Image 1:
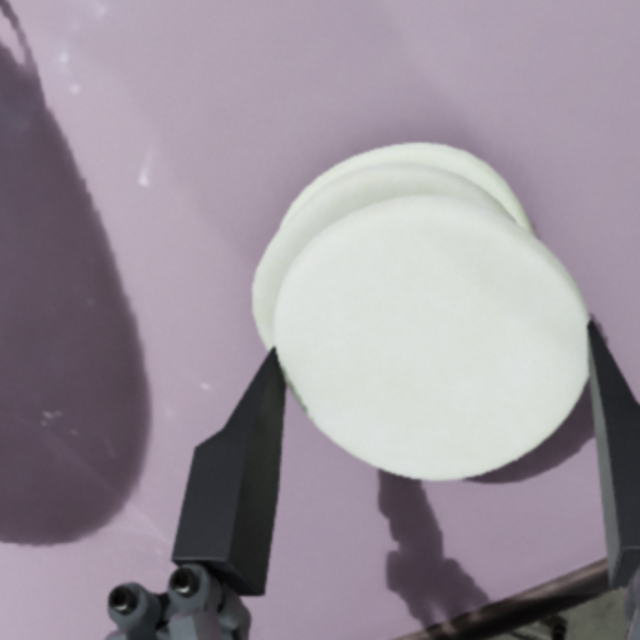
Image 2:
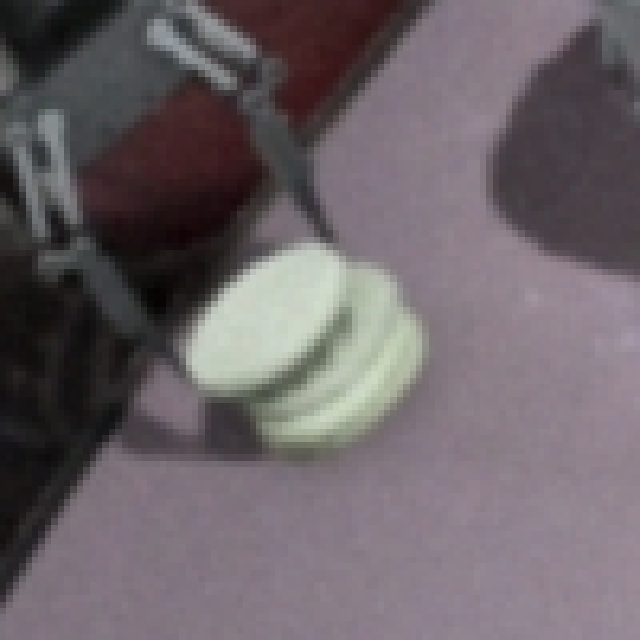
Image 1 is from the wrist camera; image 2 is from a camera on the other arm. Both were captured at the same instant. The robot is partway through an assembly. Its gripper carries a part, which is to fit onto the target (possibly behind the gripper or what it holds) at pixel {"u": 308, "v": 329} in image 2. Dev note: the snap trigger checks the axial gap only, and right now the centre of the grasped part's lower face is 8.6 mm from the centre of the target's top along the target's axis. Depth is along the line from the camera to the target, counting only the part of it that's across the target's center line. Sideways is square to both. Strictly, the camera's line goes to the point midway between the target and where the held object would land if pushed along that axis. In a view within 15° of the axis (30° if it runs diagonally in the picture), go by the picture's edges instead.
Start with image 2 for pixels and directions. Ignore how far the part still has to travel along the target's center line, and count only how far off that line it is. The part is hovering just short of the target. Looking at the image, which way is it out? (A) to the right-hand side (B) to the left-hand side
B
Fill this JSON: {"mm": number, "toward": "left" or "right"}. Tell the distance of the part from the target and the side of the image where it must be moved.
{"mm": 11.6, "toward": "right"}
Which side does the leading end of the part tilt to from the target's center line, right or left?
right
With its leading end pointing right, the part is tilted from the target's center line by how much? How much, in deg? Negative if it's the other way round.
2
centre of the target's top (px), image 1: (390, 317)
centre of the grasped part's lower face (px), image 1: (432, 340)
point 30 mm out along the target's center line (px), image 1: (368, 377)
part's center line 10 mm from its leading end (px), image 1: (430, 362)
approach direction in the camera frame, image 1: [0.16, -0.45, 0.88]
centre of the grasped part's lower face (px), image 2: (272, 328)
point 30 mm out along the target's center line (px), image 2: (270, 267)
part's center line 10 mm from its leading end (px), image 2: (258, 307)
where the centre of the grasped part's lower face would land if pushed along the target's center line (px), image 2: (284, 345)
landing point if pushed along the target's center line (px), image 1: (436, 324)
